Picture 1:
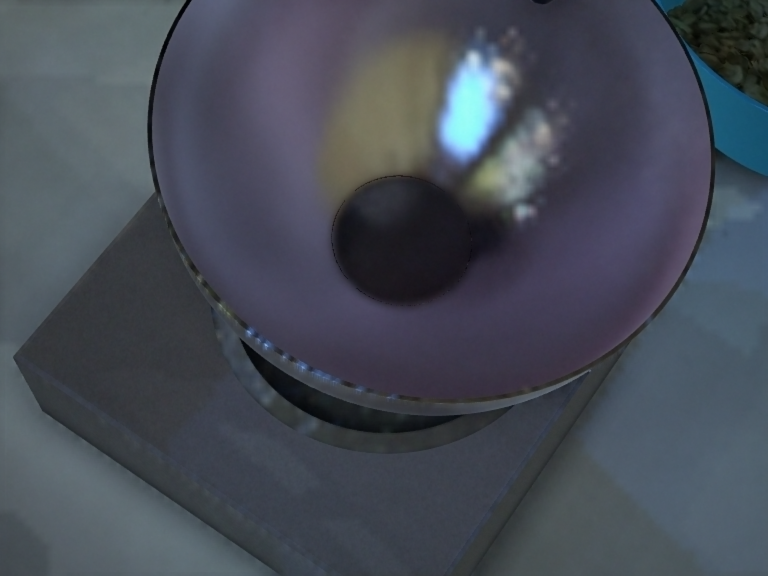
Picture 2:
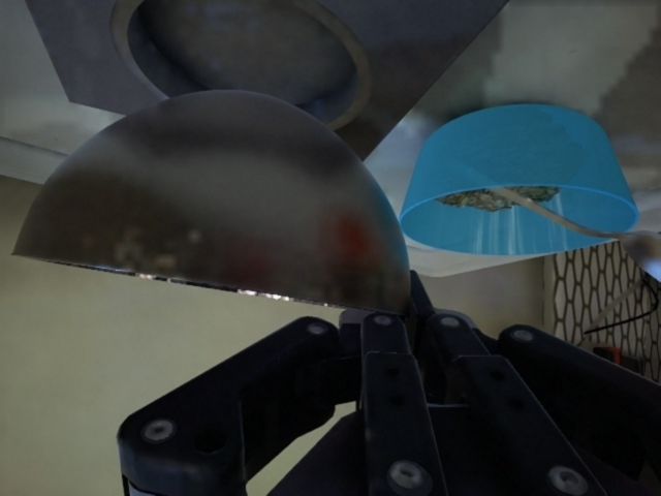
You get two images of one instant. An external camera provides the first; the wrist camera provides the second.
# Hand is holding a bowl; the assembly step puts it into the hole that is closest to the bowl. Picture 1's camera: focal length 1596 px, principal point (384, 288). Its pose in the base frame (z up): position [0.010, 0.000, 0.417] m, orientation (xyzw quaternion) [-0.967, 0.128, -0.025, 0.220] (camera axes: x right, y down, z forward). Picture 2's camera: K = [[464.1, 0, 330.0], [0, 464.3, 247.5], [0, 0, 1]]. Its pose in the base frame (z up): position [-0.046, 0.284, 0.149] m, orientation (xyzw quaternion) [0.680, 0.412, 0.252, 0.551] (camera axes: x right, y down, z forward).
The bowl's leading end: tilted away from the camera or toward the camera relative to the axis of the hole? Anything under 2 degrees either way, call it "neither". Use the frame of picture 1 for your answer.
Away
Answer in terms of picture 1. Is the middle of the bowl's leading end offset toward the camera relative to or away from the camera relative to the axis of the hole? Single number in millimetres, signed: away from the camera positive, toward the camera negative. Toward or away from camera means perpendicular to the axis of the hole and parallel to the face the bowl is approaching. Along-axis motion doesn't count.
6
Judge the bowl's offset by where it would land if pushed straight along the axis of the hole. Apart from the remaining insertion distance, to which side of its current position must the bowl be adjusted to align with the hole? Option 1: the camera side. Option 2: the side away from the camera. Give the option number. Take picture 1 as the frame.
1
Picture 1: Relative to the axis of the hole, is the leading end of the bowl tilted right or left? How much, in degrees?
Left, 6 degrees
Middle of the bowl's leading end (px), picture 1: (402, 240)
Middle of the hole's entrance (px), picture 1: (387, 285)
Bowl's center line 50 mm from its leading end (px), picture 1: (428, 154)
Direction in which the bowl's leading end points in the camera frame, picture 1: [-0.10, 0.35, 0.93]
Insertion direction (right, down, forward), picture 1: [0.01, 0.43, 0.90]
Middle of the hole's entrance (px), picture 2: (246, 75)
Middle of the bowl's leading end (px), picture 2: (260, 114)
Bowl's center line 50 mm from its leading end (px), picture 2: (233, 253)
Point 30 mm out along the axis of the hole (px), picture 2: (232, 150)
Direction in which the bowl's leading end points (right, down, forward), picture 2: [0.16, -0.98, 0.14]
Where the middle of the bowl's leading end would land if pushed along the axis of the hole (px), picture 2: (266, 80)
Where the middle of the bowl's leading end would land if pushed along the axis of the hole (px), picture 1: (402, 265)
